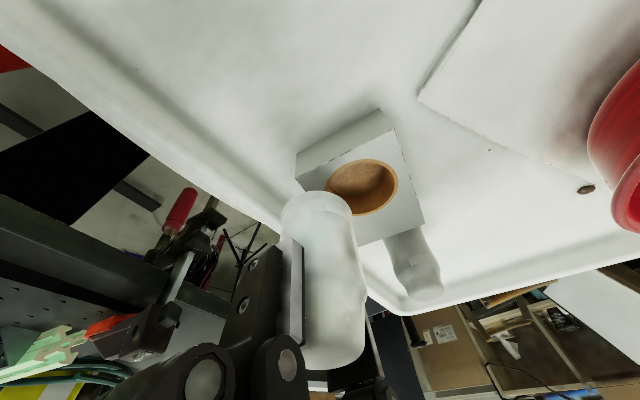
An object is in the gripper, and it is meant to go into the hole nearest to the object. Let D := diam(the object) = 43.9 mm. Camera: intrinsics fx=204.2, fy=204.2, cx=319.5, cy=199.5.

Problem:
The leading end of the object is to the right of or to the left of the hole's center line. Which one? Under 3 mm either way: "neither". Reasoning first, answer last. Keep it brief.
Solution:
Leading end at (316, 219), hole at (360, 191)
Gap along the axis ≈ 19.1 mm
Pushed straight in, it lands at (315, 199)
Its miss has a component of 46.1 px to the left
Scale that way ≈ 1.48 px/mm
Offset = 46.1 / 1.48 = 31.1 mm
Final answer: left

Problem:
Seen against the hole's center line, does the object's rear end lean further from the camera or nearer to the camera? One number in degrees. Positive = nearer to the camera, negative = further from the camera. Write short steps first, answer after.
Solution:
If it were straight, the object would be seen about 48° from end-on
It's seen about 40° from end-on
Its rear end leans 48 - 40 = 8° nearer to the camera, so its leading end points further from the camera
Final answer: 8

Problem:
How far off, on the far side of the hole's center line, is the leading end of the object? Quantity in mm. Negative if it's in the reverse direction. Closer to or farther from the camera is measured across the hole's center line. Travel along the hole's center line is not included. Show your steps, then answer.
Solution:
Leading end at (316, 219), hole at (360, 191)
Gap along the axis ≈ 19.1 mm
Pushed straight in, it lands at (315, 199)
Its miss has a component of 0.4 px further from the camera
Scale that way ≈ 1.1 px/mm
Offset = 0.4 / 1.1 = 0.4 mm
Final answer: 0.4

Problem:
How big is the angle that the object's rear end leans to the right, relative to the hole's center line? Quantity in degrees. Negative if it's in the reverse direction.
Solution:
2
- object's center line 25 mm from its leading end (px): (318, 251)
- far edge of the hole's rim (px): (362, 213)
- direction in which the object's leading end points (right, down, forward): [-0.05, -0.57, 0.82]
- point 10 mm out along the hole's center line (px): (363, 201)
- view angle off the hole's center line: 42°
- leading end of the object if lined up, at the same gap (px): (366, 211)
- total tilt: 7°
